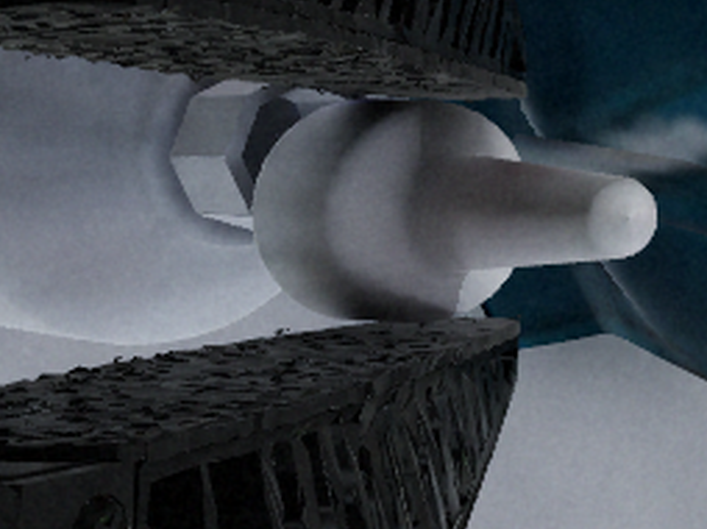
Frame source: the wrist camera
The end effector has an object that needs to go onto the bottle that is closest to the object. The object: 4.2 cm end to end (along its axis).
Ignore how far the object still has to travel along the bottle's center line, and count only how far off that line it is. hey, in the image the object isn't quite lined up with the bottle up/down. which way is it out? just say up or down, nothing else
down

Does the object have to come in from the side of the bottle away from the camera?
Yes

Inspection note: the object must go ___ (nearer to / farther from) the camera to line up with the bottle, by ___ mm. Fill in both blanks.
Nearer to, 3.0 mm
